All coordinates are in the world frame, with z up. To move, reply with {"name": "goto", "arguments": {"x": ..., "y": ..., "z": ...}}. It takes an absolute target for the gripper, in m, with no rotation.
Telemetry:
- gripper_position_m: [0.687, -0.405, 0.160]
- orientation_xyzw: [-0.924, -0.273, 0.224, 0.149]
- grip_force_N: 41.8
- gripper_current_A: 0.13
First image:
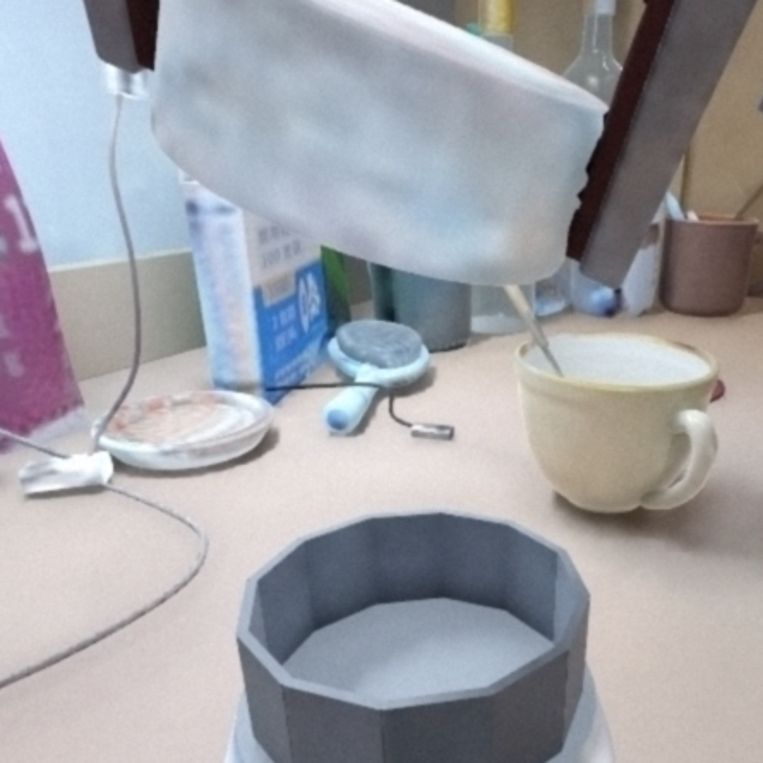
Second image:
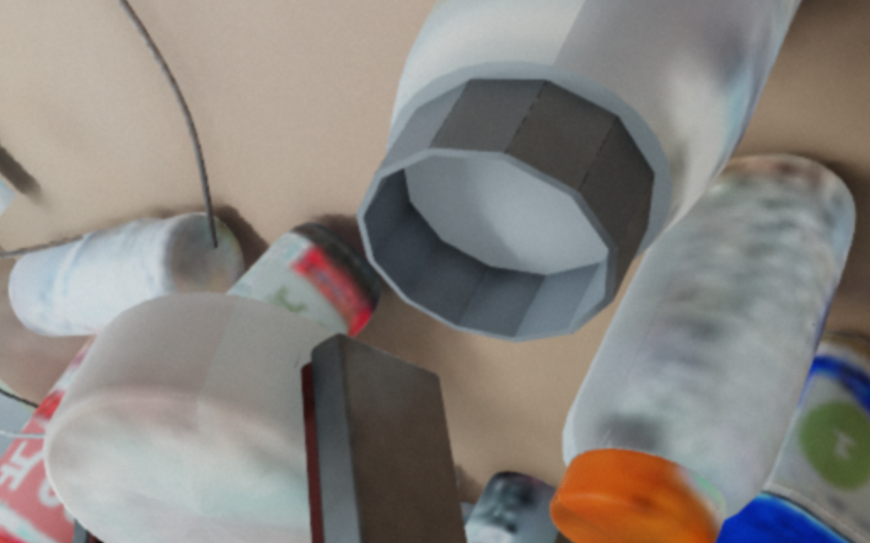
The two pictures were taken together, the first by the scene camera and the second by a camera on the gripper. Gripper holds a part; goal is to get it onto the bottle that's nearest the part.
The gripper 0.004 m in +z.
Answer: {"name": "goto", "arguments": {"x": 0.687, "y": -0.405, "z": 0.164}}
